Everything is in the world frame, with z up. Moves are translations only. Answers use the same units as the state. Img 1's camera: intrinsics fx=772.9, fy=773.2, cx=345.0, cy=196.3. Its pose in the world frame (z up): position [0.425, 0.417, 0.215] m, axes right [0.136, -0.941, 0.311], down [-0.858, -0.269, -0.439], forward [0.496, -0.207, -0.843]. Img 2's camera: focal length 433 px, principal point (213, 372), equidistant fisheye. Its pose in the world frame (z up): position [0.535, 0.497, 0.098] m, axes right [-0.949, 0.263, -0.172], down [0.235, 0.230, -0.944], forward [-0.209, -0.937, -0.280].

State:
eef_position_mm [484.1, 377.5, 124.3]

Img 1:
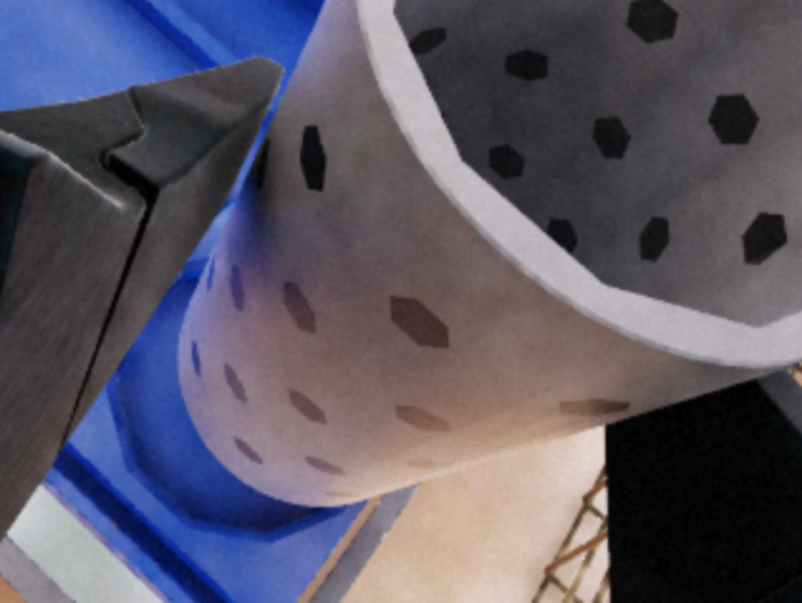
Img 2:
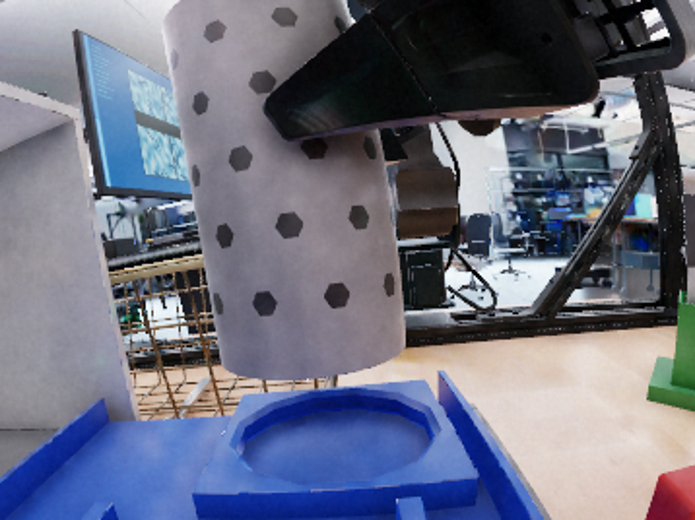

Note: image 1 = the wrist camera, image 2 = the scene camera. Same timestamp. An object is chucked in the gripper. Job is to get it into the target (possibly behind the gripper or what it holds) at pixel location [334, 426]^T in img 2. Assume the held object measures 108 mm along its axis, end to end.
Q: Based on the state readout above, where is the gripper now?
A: [484.1, 377.5, 124.3]
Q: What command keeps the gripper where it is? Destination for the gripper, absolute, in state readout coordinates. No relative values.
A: [484.1, 377.5, 124.3]
